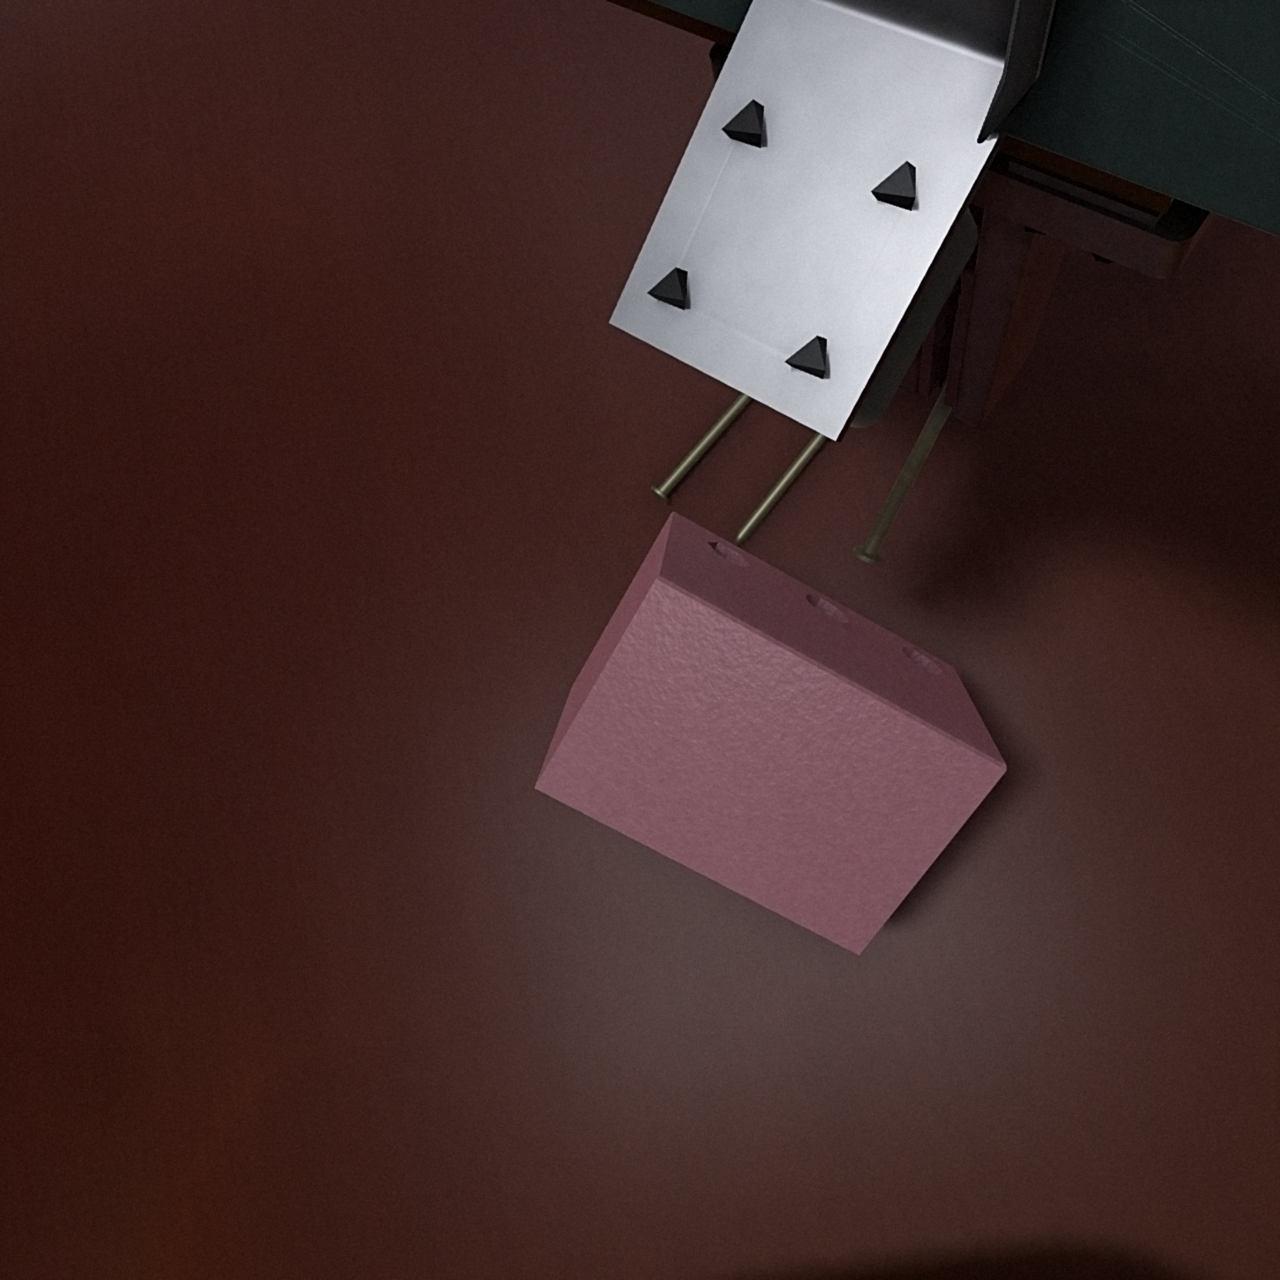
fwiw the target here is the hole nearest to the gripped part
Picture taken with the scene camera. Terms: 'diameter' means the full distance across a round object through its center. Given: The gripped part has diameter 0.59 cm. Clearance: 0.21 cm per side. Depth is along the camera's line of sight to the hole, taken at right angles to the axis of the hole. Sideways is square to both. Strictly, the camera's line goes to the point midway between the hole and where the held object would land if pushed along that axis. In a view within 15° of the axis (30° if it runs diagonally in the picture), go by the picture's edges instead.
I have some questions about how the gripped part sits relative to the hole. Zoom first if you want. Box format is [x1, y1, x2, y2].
[690, 410, 960, 680]
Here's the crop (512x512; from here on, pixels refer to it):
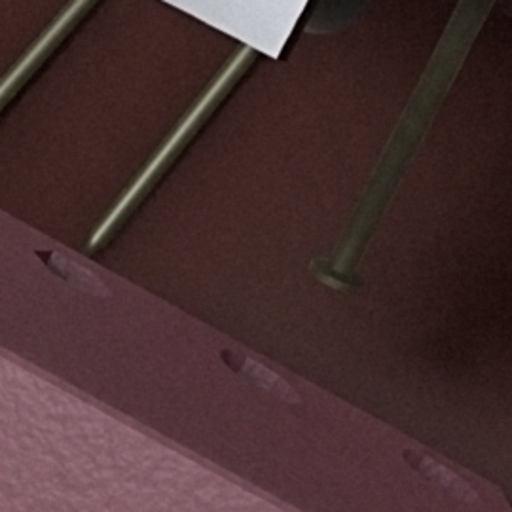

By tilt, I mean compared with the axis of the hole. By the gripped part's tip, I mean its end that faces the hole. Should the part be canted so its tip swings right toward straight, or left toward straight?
Left

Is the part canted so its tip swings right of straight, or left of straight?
Right
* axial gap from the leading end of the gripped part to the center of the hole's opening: 12.3 mm
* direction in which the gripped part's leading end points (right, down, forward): [-0.33, 0.82, 0.47]
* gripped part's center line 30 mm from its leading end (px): (468, 17)

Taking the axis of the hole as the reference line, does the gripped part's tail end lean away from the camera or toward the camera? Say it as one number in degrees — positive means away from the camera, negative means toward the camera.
-8.6

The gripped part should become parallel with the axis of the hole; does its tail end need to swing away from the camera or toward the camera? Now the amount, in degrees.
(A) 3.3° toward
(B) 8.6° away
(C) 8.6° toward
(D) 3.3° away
B

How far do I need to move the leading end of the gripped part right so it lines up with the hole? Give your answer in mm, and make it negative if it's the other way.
-0.9

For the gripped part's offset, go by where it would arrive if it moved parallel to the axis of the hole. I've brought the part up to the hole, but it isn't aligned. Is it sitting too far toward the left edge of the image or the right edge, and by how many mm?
The right edge, 0.9 mm
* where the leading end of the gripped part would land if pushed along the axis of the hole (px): (271, 373)
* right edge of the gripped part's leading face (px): (360, 291)
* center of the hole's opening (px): (259, 376)
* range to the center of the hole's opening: 20.4 cm

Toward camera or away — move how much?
3.9 mm toward the camera.

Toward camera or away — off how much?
3.9 mm away from the camera.
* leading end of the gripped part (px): (335, 278)
